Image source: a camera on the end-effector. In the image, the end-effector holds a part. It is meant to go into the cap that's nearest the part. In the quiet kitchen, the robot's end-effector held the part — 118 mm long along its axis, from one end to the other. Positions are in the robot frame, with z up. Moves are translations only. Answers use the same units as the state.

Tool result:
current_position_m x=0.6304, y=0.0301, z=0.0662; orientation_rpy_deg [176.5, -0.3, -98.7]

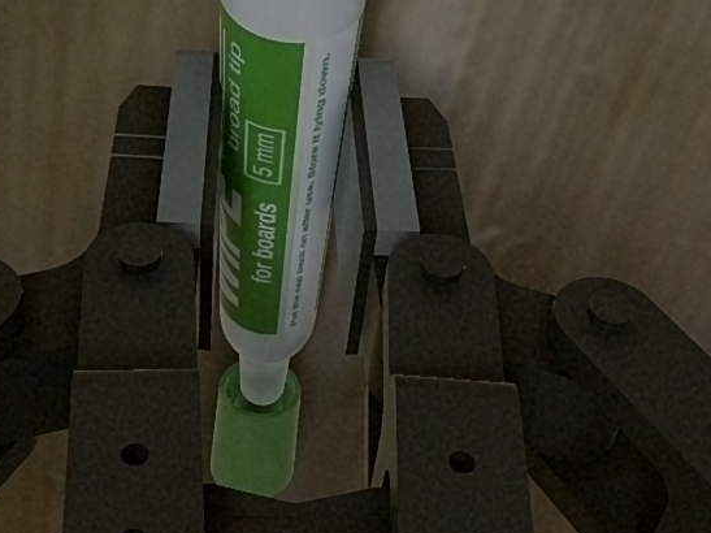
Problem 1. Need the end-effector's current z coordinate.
0.0662 m
